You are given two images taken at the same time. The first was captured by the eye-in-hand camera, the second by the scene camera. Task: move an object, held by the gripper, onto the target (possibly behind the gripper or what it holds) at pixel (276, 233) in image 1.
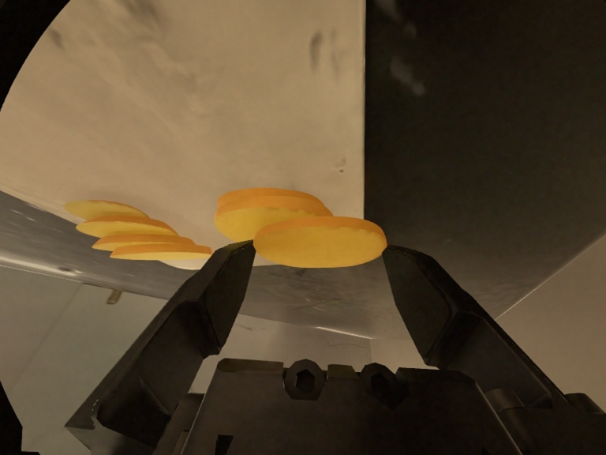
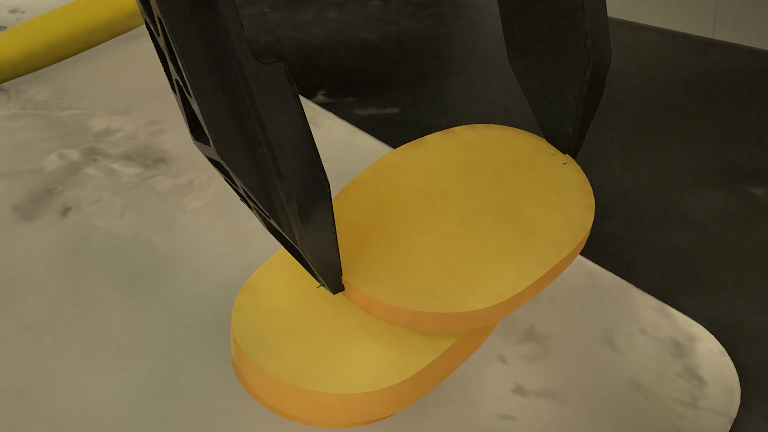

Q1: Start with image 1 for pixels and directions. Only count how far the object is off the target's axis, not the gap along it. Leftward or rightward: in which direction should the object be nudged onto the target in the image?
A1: Leftward
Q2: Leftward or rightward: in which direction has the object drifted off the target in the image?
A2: Rightward
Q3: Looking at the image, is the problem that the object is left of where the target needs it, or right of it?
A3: It's right of it.
